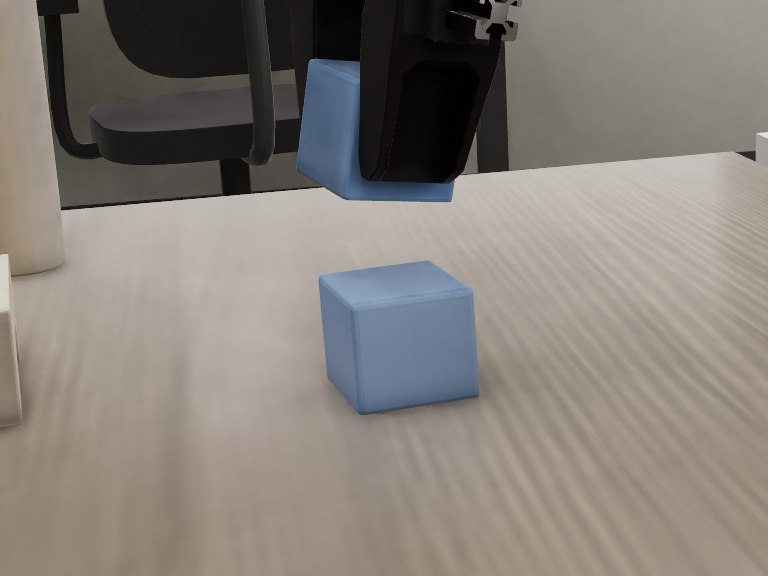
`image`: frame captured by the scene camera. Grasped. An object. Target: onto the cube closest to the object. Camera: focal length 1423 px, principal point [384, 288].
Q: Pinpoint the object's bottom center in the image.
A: [372, 186]
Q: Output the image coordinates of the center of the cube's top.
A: [393, 280]
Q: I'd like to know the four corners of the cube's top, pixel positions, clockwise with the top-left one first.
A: [316, 273], [431, 258], [474, 287], [350, 304]
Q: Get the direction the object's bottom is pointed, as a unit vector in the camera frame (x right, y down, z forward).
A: [-0.13, 0.95, 0.27]
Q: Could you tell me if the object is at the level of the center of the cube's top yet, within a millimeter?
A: no
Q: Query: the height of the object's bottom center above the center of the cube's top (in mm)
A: 19.4 mm
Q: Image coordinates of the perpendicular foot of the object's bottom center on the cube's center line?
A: [388, 198]
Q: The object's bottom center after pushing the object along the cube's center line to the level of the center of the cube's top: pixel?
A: [377, 264]
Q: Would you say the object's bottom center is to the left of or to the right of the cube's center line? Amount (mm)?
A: left, 3.5 mm
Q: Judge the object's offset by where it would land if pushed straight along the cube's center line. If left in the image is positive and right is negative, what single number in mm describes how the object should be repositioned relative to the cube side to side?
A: -3.5 mm
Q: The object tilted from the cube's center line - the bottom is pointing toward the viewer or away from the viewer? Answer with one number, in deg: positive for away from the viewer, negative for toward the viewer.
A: 1
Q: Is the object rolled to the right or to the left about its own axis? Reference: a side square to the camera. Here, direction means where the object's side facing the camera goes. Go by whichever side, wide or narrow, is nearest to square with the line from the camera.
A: right
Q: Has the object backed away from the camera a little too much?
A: Yes
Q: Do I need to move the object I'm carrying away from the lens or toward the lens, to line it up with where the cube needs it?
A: I need to move it toward the lens.
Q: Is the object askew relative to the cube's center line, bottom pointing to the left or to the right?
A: left
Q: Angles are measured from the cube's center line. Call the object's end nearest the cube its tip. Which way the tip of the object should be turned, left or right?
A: It should be turned to the right.
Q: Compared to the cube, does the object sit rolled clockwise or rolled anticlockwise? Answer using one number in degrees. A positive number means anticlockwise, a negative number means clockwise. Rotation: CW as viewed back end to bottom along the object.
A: 9
